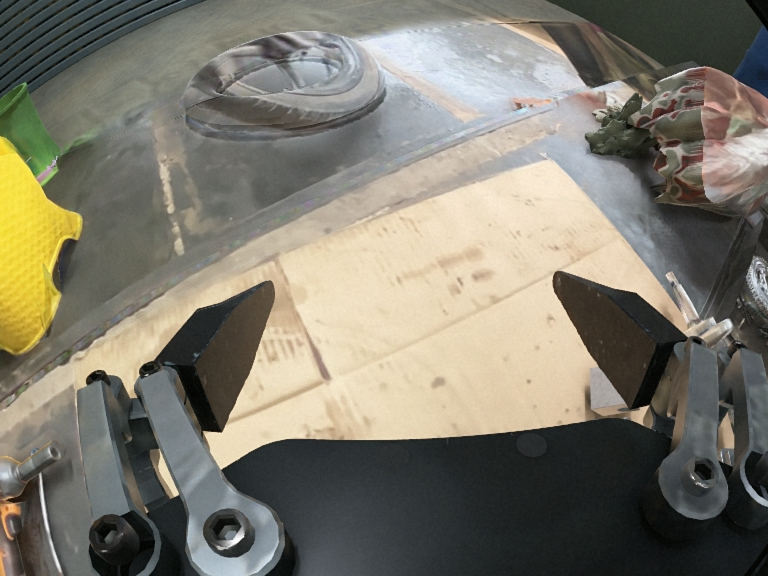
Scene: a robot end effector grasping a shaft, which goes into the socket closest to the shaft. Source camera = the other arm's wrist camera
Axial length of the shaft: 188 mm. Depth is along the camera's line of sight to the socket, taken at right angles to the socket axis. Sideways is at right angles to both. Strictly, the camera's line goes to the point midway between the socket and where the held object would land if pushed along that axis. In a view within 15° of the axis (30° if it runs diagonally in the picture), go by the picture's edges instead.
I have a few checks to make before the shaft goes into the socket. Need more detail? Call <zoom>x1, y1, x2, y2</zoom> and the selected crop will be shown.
<zoom>570, 370, 670, 470</zoom>
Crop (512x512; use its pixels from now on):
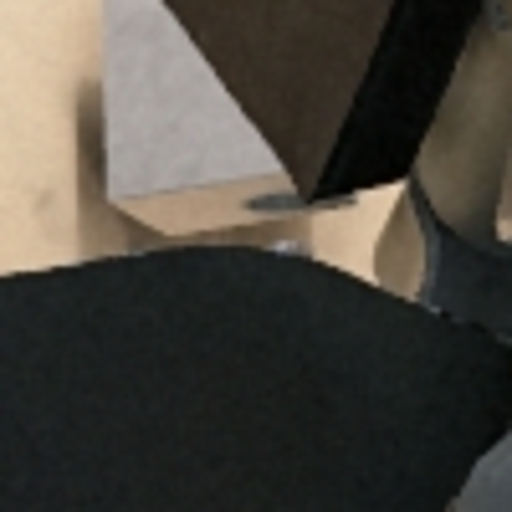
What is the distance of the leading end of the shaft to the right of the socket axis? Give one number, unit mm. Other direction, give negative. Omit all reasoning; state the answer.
1.4
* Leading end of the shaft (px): [291, 246]
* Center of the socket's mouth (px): [282, 202]
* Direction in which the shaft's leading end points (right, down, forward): [0.18, -0.85, 0.50]
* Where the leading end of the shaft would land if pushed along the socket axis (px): [290, 202]
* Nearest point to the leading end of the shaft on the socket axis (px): [284, 246]
